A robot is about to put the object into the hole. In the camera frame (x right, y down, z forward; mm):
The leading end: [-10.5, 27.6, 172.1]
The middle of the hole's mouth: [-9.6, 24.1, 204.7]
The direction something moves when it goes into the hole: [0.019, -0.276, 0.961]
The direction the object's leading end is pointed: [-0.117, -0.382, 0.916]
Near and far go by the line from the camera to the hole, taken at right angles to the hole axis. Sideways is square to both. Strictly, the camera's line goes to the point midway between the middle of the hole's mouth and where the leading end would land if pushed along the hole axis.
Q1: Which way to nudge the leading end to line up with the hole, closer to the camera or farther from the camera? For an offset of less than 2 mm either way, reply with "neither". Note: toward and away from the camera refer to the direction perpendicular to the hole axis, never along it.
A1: farther
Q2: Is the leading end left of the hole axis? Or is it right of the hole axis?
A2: left
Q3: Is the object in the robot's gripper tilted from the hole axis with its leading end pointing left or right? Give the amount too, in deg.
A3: 9° left
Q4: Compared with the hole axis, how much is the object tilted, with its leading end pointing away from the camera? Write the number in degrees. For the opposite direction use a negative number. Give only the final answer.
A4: -5
